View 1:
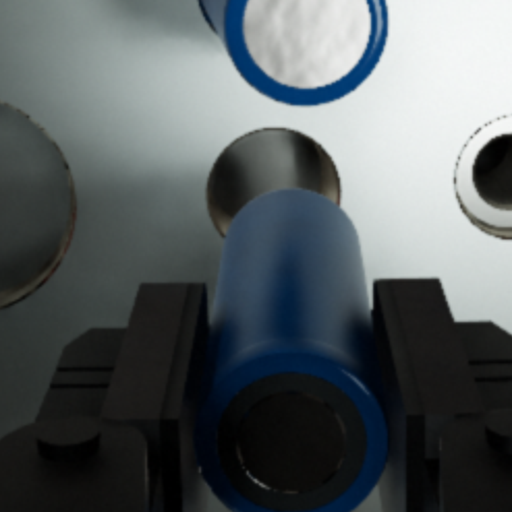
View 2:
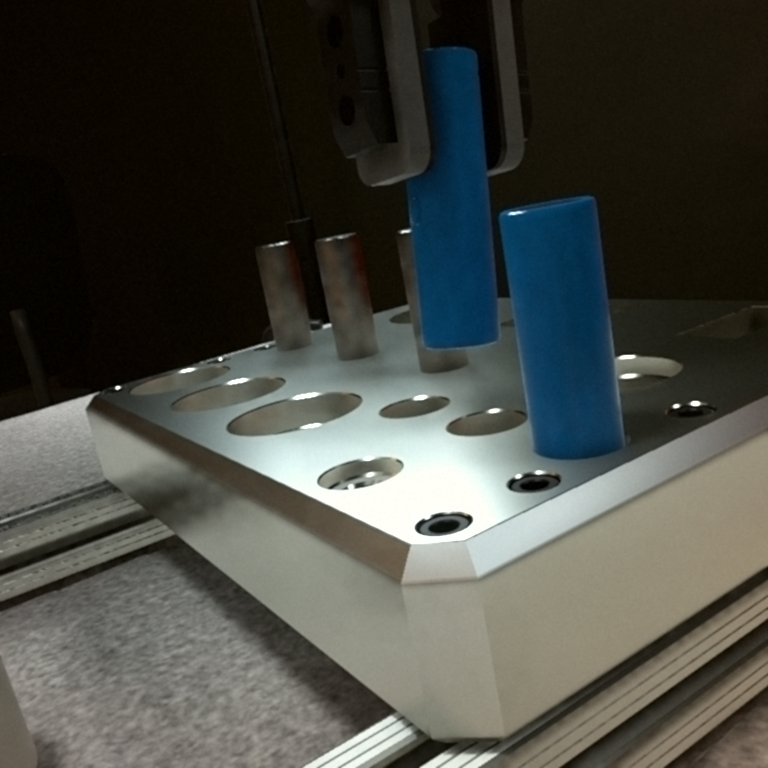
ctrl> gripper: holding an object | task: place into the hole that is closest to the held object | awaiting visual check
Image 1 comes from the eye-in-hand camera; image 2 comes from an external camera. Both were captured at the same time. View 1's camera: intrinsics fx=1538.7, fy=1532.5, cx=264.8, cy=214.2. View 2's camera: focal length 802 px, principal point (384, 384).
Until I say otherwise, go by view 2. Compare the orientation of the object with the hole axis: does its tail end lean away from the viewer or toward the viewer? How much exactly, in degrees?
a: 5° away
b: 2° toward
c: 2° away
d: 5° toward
a
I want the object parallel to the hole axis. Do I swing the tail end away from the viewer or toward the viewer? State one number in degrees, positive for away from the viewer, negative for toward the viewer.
-5
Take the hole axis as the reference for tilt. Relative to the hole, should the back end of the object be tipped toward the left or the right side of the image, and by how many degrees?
Toward the left side, 4 degrees
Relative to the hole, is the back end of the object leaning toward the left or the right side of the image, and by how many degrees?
Toward the right side, 4 degrees
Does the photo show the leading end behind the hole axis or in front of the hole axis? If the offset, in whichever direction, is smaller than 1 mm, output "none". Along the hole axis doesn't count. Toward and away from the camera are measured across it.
Behind
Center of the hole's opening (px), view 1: (273, 193)
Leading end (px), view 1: (291, 252)
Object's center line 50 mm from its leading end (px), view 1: (291, 389)
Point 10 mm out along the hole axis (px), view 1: (281, 209)
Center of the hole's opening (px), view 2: (486, 422)
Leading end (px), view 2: (461, 344)
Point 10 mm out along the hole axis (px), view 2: (479, 381)
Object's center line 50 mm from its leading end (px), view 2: (441, 121)
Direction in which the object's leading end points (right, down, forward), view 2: [0.11, 0.98, 0.16]
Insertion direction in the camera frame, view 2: [0.19, 0.95, 0.23]
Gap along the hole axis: 19 mm
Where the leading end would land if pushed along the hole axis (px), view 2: (474, 420)
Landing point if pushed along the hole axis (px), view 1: (277, 220)
